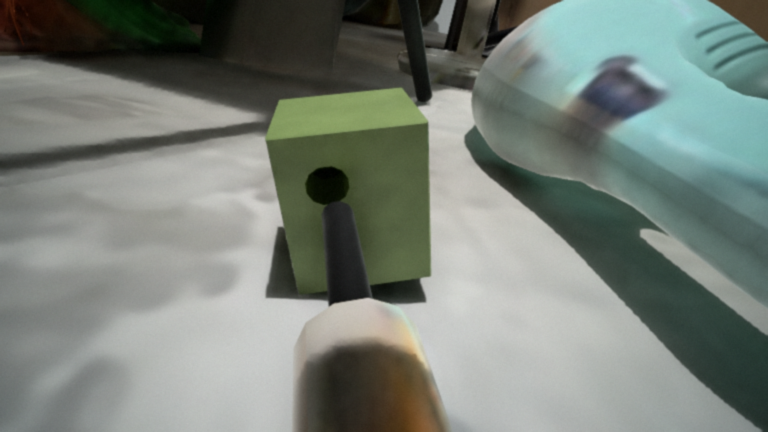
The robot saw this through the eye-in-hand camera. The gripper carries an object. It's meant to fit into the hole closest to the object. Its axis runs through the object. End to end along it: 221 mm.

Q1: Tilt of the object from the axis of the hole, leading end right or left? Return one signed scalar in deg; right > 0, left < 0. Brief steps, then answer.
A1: Leading end at [337, 213]
30 mm back along its center line: [342, 303]
If it were straight, that would be at [344, 303]
The difference has a component of 1.8 px left
At about 6.47 px/mm, that's 1.8 / 6.47 = 0.3 mm
Its tail end leans asin(0.3 / 30) = 1° that way, so its leading end points right
=> 1

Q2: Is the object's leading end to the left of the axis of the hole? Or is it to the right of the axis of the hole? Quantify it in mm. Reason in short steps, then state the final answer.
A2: Leading end at [337, 213], hole at [327, 186]
Gap along the axis ≈ 6.3 mm
Pushed straight in, it lands at [336, 200]
Its miss has a component of 8.4 px right
Scale that way ≈ 4.42 px/mm
Offset = 8.4 / 4.42 = 1.9 mm
=> 1.9 mm right

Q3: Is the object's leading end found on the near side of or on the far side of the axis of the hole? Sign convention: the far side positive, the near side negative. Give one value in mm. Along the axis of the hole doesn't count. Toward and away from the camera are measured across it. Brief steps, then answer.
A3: Leading end at [337, 213], hole at [327, 186]
Gap along the axis ≈ 6.3 mm
Pushed straight in, it lands at [336, 200]
Its miss has a component of 14.9 px to the far side
Scale that way ≈ 3.98 px/mm
Offset = 14.9 / 3.98 = 3.7 mm
=> 3.7

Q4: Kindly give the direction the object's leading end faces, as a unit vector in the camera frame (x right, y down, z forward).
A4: [-0.12, -0.47, 0.87]

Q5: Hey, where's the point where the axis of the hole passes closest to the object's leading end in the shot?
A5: [327, 198]

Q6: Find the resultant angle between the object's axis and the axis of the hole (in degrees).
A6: 1
